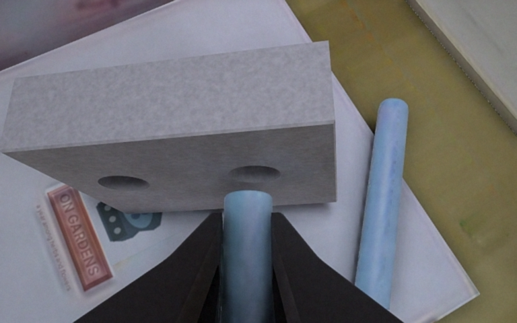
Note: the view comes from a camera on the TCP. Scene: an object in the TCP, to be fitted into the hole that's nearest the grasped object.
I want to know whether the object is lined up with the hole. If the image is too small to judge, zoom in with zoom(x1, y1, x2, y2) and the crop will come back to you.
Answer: zoom(190, 93, 420, 323)
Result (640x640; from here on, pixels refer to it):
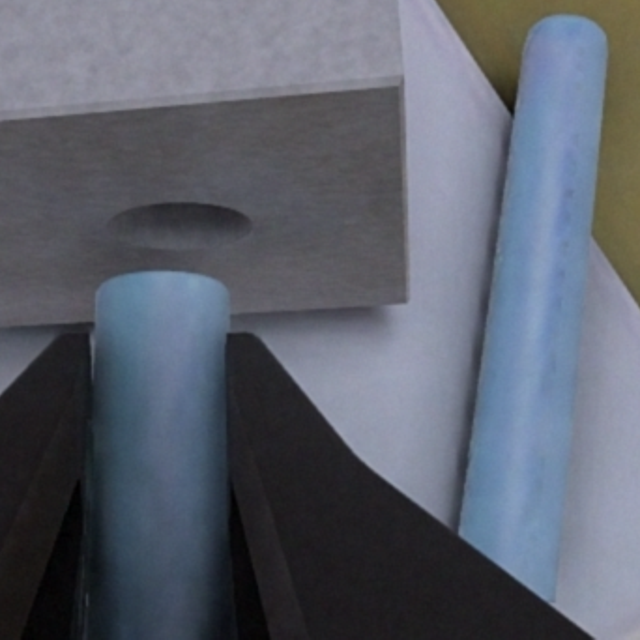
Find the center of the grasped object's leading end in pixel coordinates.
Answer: (162, 289)
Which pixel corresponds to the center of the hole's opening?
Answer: (179, 227)
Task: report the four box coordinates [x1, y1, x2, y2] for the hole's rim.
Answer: [106, 202, 252, 249]
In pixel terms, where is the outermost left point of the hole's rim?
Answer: (106, 227)
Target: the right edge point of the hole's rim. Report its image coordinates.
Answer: (252, 227)
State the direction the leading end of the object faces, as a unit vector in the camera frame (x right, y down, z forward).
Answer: [0.00, -0.93, 0.36]
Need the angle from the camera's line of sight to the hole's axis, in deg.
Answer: 71
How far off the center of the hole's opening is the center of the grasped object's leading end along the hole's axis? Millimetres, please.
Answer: 5 mm
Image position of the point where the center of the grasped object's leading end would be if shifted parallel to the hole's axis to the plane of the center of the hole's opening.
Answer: (162, 240)
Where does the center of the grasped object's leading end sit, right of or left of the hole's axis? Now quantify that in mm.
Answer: 2 mm left
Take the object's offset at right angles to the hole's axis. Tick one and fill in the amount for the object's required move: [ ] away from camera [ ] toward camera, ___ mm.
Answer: Toward camera, 4 mm
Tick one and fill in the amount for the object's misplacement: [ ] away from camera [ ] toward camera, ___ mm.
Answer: Away from camera, 4 mm
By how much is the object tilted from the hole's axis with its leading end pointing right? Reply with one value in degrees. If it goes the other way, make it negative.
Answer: +1
